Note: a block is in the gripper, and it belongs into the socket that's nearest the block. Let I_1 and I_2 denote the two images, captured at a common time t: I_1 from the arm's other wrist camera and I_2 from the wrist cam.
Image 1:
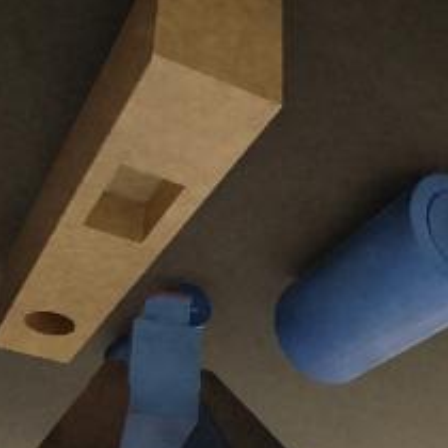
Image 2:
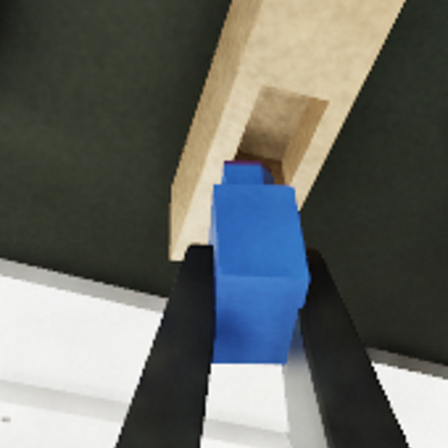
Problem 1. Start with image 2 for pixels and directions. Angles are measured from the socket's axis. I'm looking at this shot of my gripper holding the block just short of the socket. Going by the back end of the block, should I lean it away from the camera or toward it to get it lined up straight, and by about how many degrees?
Toward the camera, 3.1°
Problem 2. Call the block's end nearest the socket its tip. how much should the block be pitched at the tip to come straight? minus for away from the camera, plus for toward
-3.1°
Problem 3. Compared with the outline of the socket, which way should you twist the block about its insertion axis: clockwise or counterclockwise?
Twist it clockwise.
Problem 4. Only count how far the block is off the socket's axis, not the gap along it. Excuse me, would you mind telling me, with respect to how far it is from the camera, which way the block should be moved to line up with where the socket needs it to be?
Farther from the camera
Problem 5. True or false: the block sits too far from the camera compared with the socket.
False
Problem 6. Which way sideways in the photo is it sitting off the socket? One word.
left
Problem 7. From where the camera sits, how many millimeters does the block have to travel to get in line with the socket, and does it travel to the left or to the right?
7.4 mm, to the right
